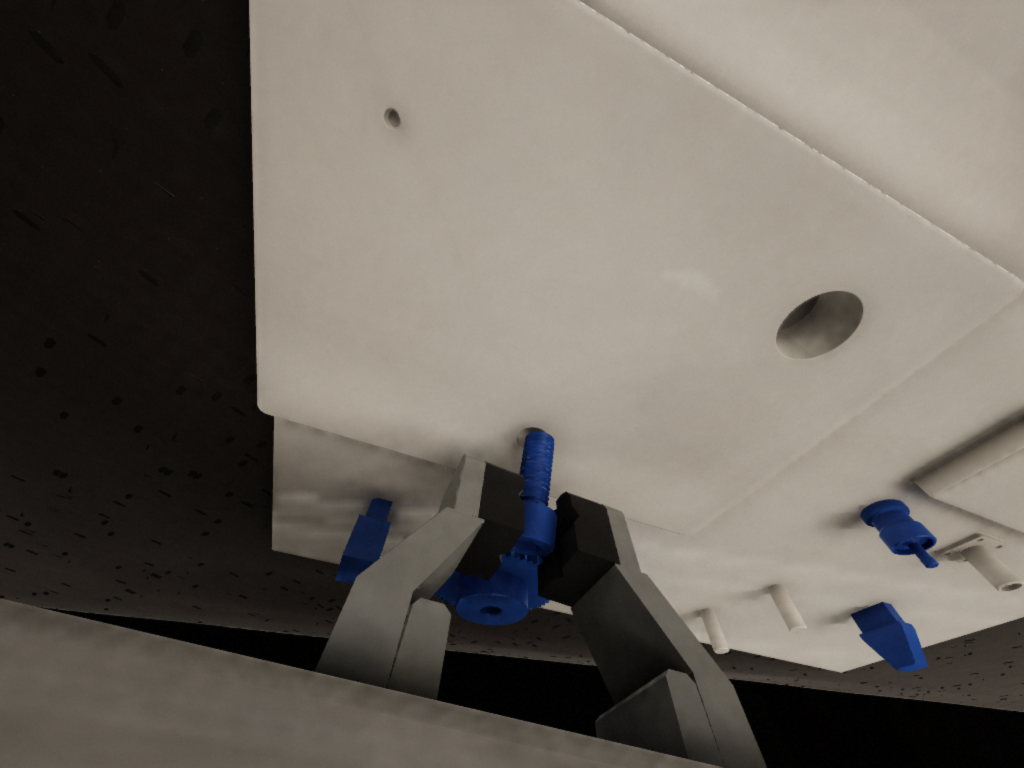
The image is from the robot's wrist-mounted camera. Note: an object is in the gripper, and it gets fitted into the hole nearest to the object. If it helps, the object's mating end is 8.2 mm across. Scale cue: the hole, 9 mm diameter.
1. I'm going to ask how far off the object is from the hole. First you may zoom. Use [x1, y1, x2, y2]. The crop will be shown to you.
[450, 370, 650, 570]
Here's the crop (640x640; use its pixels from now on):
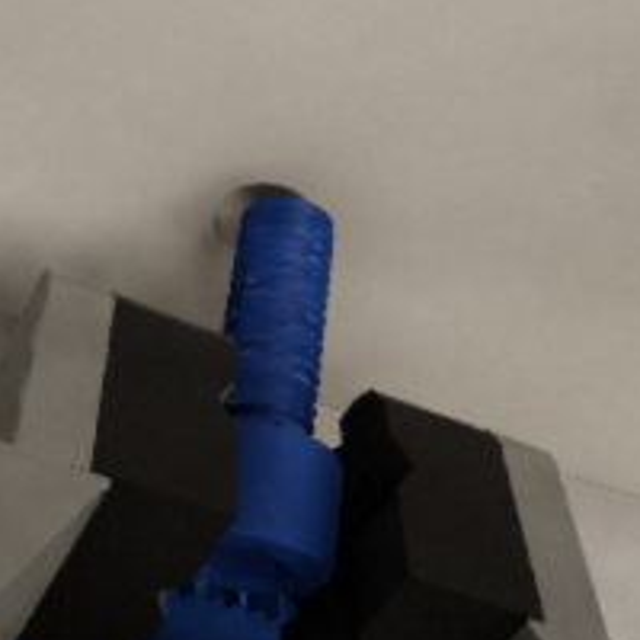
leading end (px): (287, 224)
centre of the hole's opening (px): (263, 221)
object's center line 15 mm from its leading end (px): (265, 386)
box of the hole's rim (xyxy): [213, 185, 312, 255]
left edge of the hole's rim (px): (213, 222)
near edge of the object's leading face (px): (285, 196)
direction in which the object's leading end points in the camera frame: [0.17, -0.74, 0.65]
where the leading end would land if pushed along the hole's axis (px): (286, 194)
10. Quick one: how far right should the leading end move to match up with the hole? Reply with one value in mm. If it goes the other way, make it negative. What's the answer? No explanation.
-2.2
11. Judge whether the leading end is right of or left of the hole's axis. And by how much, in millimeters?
2.2 mm right
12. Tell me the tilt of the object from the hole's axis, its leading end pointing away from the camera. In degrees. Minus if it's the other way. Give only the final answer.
-11
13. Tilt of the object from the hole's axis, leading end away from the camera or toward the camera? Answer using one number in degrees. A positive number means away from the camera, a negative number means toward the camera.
-11
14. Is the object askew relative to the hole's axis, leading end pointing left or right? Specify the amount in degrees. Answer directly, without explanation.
9 degrees right
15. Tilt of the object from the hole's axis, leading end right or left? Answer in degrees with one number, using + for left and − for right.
-9
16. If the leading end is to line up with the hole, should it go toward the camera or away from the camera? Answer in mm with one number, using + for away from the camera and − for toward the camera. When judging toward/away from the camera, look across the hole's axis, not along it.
3.3
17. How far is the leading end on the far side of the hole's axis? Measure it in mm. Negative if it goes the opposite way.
-3.3
